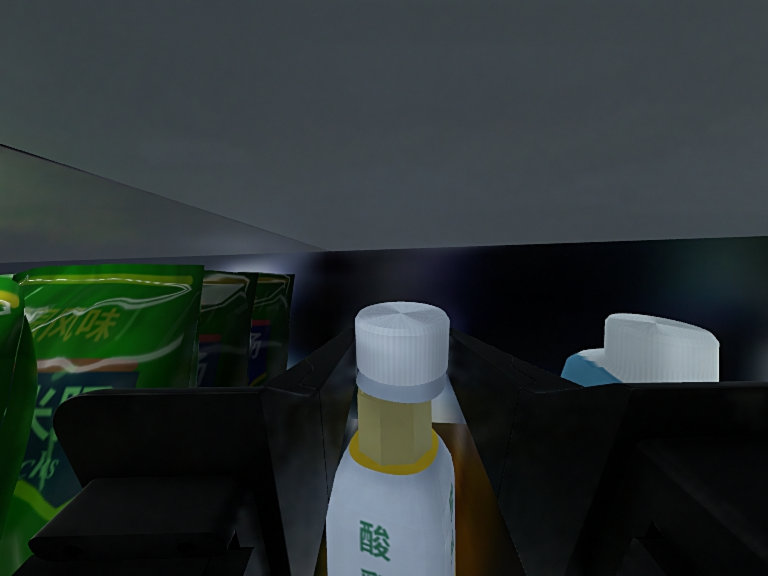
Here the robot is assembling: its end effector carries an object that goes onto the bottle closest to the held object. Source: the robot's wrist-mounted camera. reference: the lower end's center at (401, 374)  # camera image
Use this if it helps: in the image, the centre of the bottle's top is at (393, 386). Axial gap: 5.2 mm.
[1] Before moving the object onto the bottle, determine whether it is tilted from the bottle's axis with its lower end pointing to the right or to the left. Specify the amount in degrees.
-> 1° left
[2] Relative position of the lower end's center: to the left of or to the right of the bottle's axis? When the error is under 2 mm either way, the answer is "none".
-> Right
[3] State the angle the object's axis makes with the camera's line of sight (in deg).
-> 59
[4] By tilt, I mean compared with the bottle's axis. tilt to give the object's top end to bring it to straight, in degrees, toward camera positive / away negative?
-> -10°
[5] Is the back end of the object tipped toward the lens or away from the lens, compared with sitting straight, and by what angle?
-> Toward the lens, 10°
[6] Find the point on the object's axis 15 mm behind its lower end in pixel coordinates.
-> (401, 340)
